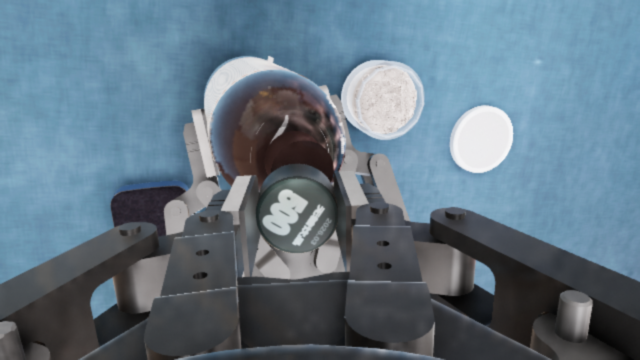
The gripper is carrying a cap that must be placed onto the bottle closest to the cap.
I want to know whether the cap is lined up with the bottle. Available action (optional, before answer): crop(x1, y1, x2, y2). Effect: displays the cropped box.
crop(210, 110, 370, 270)
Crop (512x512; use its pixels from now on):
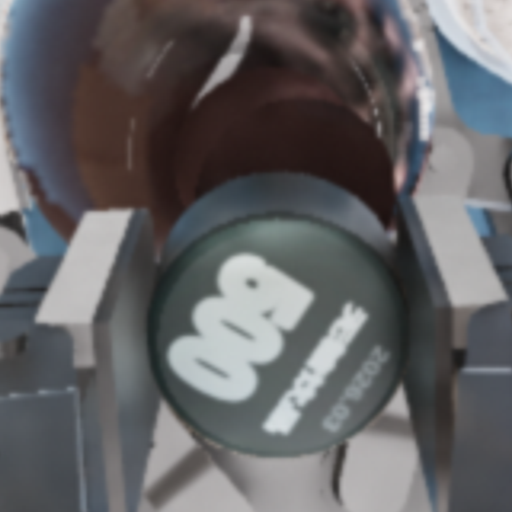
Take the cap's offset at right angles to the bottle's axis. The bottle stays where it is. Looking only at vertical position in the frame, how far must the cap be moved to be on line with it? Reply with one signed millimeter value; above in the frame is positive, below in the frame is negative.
+9.0 mm
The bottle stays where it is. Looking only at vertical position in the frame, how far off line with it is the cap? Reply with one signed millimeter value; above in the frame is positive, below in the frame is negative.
-9.0 mm
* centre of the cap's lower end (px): (278, 288)
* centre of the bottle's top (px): (297, 198)
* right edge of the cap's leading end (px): (400, 286)
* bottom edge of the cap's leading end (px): (280, 399)
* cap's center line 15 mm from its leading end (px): (279, 341)
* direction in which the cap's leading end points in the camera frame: [-0.05, -0.32, 0.94]
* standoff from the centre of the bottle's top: 5.1 mm
